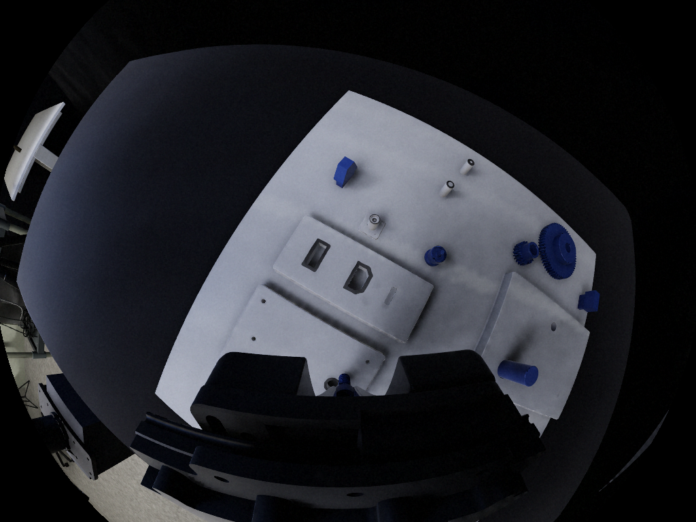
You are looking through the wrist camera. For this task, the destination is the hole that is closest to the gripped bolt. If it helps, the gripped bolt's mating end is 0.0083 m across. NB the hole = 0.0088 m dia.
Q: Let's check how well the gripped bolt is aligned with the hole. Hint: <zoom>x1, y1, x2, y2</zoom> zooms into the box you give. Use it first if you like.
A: <zoom>290, 320, 390, 420</zoom>
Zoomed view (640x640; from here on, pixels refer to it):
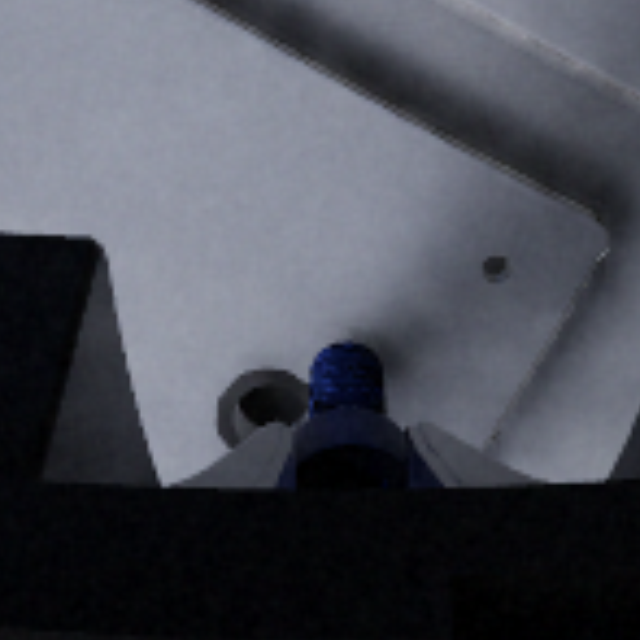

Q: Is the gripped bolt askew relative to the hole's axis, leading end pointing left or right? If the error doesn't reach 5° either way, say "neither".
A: neither

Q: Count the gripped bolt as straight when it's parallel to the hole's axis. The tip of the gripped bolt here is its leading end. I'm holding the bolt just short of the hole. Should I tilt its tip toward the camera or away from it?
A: Away from the camera.

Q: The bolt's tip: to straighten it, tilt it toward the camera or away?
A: Away, by 12°.

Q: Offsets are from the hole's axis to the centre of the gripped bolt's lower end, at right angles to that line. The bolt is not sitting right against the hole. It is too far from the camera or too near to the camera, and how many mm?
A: Too near to the camera, by 6.7 mm.

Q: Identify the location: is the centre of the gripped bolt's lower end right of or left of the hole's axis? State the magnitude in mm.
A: 8.6 mm right
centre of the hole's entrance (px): (270, 419)
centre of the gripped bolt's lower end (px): (346, 370)
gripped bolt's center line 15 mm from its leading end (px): (348, 433)
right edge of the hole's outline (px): (309, 420)
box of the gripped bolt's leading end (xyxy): [309, 338, 382, 401]
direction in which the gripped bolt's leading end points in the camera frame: [-0.03, -0.01, 1.00]
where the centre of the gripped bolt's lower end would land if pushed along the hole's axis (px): (346, 367)
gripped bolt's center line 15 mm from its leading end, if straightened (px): (349, 407)
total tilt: 12°
